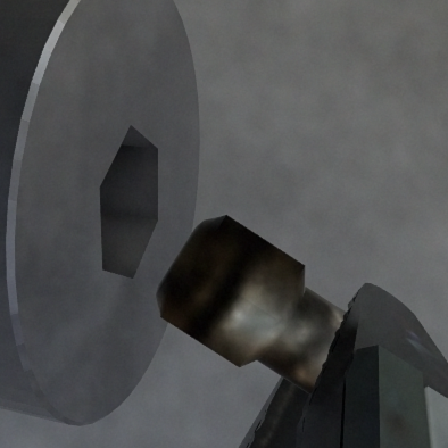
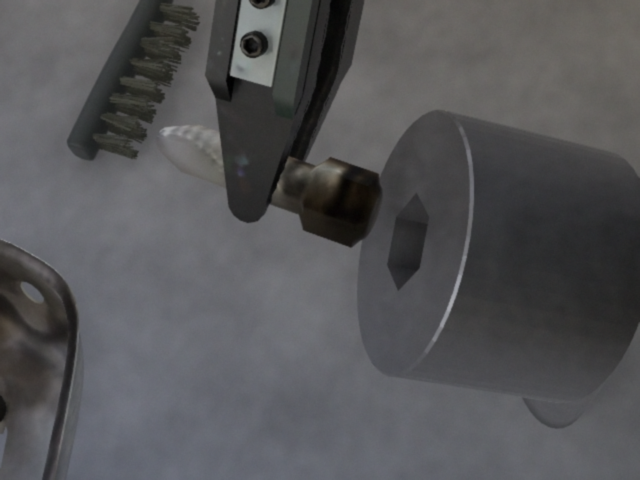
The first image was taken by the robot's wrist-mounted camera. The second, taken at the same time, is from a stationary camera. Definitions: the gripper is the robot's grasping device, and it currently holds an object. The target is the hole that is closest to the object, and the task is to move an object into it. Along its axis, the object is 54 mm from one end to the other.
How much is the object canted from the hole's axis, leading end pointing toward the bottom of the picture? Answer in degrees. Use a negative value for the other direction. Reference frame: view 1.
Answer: -25
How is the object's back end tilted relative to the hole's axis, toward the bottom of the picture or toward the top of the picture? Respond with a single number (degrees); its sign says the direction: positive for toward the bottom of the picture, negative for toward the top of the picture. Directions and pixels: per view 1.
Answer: +25
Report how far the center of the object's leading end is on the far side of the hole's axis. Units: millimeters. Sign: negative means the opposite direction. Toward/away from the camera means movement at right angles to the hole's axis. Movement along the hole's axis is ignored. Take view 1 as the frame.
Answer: 0
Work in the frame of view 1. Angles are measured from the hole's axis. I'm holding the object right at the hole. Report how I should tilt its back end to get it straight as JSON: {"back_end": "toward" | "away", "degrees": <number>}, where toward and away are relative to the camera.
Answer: {"back_end": "toward", "degrees": 17}
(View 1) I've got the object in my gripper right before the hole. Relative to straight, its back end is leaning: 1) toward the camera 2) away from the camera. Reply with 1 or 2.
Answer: 2
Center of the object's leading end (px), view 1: (177, 256)
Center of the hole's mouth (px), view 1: (132, 205)
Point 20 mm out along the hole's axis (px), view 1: (275, 224)
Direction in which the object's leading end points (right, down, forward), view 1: [-0.84, -0.54, -0.03]
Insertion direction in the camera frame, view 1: [-0.94, -0.15, 0.30]
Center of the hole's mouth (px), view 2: (407, 241)
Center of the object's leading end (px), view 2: (375, 214)
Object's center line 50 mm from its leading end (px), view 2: (177, 144)
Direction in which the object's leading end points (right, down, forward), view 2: [0.92, 0.33, -0.19]
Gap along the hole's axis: 8 mm
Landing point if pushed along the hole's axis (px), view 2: (405, 220)
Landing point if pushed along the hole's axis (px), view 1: (125, 248)
